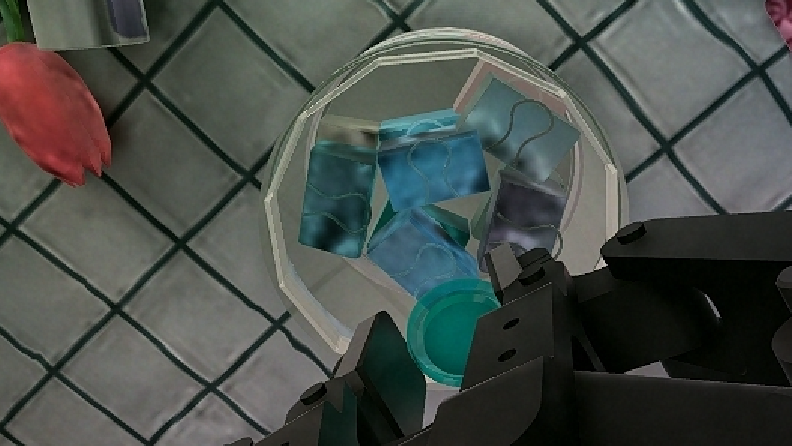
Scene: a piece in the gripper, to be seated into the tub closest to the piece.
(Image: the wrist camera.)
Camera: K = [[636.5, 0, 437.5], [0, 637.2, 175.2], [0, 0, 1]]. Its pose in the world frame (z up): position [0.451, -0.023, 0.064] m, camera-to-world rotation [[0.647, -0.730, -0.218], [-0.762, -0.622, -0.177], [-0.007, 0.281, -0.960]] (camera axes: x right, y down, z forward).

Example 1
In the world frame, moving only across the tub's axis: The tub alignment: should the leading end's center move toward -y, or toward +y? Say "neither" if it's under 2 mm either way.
+y

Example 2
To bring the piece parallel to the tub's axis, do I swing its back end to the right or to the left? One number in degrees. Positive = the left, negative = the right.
6

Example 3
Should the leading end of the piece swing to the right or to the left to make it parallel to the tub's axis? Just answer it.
Right

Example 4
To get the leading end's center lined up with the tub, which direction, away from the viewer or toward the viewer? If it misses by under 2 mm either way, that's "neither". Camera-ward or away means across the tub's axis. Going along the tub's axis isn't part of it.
Toward

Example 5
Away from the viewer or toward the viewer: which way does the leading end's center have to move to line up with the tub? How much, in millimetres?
21.3 mm toward
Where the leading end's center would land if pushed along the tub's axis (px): (461, 301)

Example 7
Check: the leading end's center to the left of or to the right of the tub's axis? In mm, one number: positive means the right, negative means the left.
4.2

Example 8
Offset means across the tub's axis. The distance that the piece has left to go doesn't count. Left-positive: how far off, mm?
-4.2 mm
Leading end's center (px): (463, 327)

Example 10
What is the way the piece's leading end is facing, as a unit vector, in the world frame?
[-0.04, 0.10, -0.99]
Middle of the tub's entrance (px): (443, 230)
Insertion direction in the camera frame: [0.01, -0.28, 0.96]

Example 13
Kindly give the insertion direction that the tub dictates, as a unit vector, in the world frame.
[0.00, 0.00, -1.00]
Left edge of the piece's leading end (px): (405, 332)
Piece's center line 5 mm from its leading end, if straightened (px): (463, 337)
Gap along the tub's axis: 14.0 mm
